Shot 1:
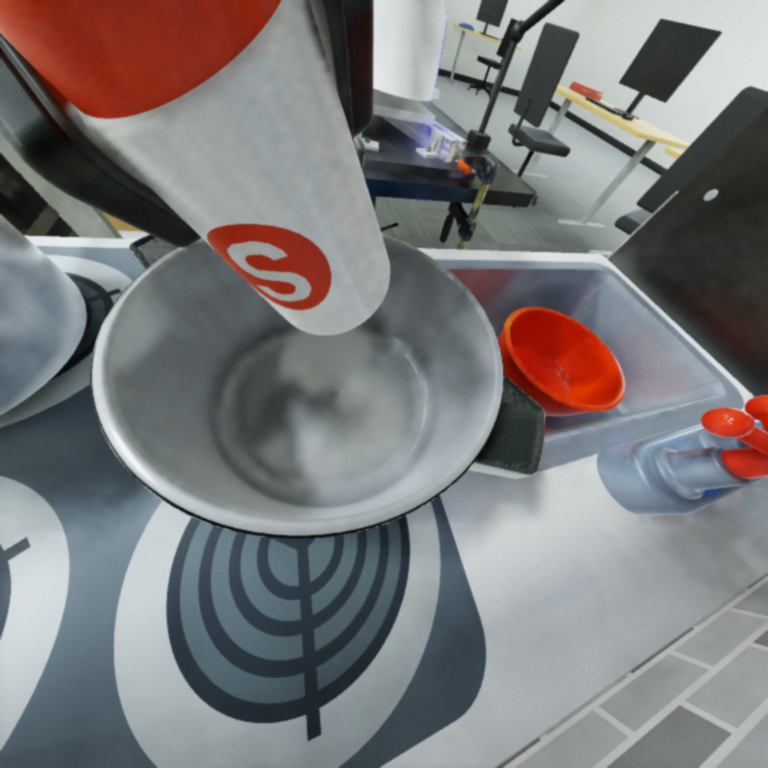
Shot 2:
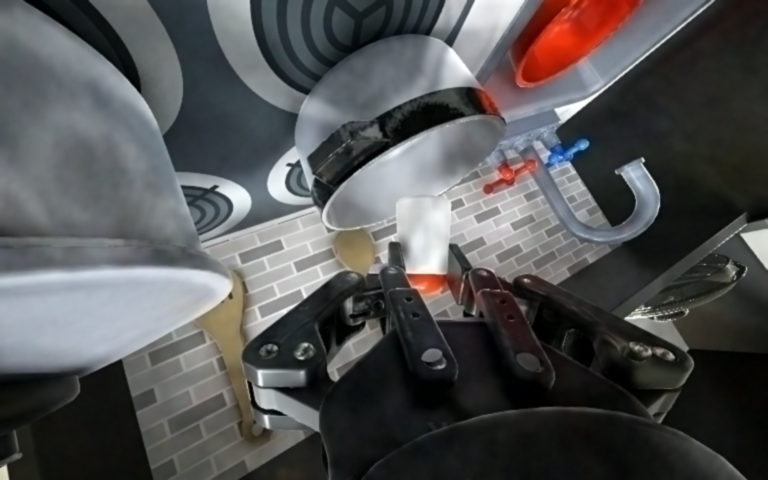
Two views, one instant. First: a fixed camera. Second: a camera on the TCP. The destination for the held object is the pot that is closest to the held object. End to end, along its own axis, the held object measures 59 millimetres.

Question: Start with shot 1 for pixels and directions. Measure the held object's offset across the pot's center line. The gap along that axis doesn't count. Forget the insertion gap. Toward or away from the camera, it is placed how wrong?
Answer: Too far away from the camera

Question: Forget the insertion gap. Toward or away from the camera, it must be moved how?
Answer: Toward the camera

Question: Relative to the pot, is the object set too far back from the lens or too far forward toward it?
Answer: Too far back from the lens, 2 mm.

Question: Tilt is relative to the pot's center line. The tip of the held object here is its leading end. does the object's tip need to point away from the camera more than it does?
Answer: no

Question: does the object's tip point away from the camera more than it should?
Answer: yes

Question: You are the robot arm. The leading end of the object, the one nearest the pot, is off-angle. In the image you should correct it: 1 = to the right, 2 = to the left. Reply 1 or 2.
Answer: 2

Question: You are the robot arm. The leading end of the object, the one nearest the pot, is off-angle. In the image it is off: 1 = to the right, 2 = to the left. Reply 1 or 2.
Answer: 1
